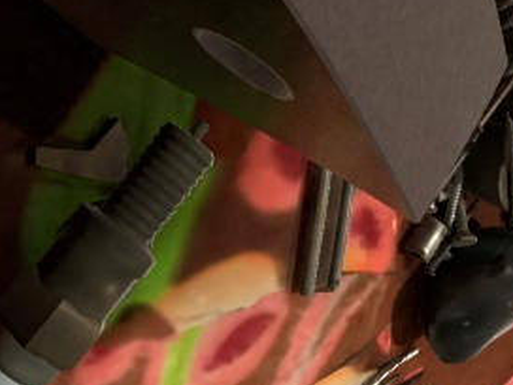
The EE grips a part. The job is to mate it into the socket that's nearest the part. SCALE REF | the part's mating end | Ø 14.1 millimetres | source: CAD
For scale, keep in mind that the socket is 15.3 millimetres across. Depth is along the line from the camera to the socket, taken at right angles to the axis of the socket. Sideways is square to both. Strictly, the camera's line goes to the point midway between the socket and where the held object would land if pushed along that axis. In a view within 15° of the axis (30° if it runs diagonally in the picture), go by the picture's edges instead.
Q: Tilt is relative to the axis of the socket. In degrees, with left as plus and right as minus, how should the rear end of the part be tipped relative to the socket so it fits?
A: -3°

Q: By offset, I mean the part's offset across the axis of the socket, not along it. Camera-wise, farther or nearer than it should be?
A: Farther
